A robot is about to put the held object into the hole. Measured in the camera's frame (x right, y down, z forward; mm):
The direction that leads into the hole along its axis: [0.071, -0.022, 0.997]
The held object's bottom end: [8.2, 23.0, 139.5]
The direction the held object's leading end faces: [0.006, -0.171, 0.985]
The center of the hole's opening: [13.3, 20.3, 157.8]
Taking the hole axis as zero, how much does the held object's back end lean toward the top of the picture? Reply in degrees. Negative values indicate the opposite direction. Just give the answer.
-9
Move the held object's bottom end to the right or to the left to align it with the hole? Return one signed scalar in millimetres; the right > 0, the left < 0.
+3.7
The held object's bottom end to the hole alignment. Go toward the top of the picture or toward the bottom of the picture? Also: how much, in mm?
up, 2.3 mm
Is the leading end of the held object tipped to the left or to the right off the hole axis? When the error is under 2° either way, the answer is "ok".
left
